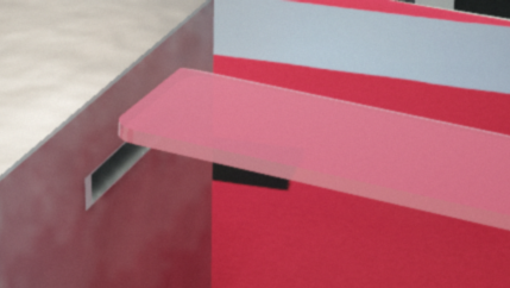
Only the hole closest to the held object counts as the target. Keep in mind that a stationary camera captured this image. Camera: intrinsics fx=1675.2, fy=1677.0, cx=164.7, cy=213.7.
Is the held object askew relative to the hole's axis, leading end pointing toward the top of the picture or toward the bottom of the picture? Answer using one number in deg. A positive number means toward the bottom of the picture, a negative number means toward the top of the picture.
-1
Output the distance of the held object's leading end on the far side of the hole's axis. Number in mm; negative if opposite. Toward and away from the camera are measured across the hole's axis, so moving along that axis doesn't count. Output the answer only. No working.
-17.2
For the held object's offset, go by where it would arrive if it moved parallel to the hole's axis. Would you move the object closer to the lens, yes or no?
No
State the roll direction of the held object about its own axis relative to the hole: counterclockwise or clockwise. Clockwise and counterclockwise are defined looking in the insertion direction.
Clockwise
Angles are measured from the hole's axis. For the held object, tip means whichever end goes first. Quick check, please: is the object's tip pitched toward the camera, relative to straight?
Yes
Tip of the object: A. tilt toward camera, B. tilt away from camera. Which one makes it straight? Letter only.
B
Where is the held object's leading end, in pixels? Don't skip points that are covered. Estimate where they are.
(151, 97)
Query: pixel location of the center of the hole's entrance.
(136, 146)
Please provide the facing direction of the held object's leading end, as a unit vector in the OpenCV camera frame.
[-0.91, -0.22, 0.35]
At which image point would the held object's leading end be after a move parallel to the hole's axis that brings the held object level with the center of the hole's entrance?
(110, 89)
